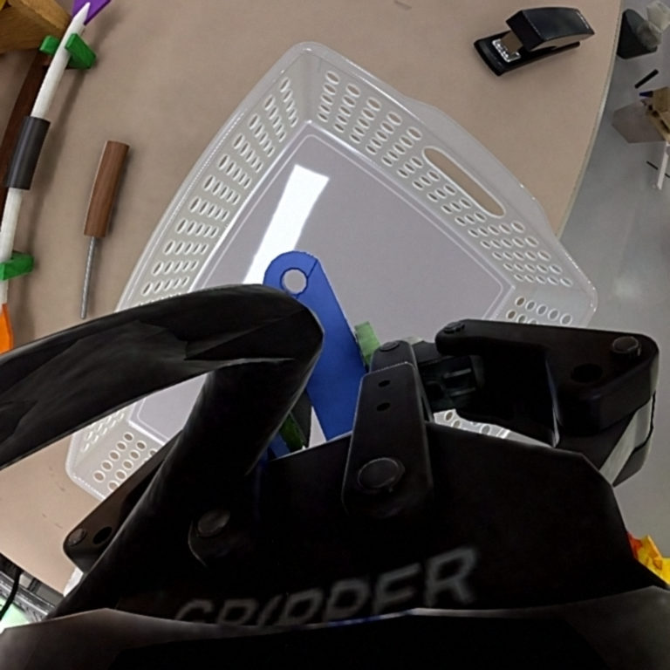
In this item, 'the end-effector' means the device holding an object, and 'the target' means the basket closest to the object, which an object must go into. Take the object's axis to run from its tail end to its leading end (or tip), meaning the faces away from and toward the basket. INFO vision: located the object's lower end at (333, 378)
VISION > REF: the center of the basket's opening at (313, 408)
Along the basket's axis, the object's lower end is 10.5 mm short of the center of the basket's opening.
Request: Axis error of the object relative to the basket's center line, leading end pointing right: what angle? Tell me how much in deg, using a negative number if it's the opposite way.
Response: 4
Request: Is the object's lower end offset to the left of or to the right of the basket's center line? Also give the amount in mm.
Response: 10.7 mm right
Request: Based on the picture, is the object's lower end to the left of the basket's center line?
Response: No
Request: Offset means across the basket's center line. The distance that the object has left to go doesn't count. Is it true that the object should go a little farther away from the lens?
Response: Yes
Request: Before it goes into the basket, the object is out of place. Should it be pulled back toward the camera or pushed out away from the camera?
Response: Pushed out
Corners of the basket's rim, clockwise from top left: (305, 48), (593, 301), (325, 598), (70, 473)
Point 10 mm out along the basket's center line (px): (313, 419)
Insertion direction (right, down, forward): [-0.08, -0.26, 0.96]
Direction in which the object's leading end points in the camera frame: [0.00, -0.24, 0.97]
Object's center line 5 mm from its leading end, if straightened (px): (334, 383)
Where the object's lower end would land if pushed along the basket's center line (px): (331, 369)
